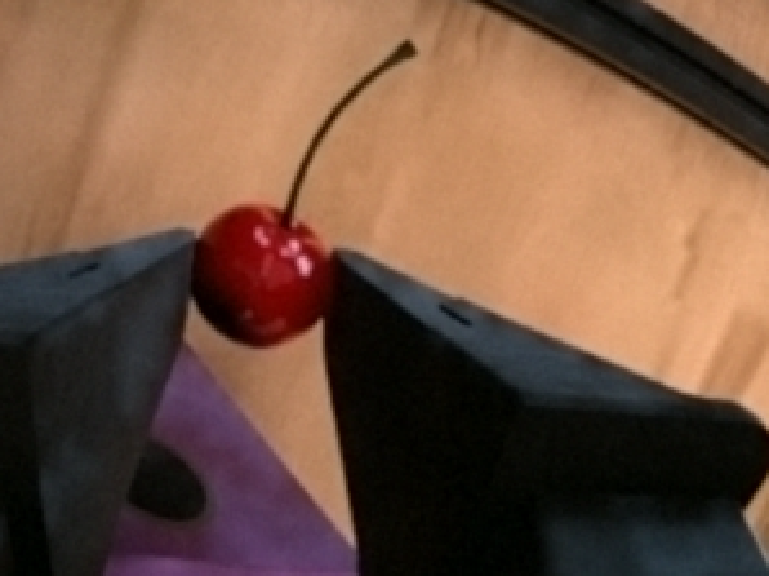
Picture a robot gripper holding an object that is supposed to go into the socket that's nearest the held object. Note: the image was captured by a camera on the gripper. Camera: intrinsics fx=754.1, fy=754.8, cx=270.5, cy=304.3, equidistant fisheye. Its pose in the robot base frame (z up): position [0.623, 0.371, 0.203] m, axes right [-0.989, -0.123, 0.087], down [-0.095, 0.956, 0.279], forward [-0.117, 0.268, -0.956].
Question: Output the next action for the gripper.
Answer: Tilt the object's tail end 9 degrees away from the camera, pivoting on its leading end. Move the object 2 mm away from the camera. Then guide it straight in.

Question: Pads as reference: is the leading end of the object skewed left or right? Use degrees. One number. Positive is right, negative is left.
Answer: -20

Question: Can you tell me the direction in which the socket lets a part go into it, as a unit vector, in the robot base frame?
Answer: [0.39, 0.92, 0.00]

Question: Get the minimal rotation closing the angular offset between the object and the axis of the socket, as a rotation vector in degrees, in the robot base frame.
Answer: [8, -3, -2]

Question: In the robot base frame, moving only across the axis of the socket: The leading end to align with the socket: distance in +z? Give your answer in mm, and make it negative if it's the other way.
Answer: -2

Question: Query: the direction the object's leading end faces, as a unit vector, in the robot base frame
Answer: [0.34, 0.93, -0.15]
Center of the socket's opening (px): [148, 472]
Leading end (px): [231, 328]
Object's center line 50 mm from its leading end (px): [384, 55]
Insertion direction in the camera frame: [-0.50, 0.84, 0.20]
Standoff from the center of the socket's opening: 32 mm
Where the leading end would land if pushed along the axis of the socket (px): [145, 477]
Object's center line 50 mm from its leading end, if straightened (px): [387, 61]
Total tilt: 9 degrees
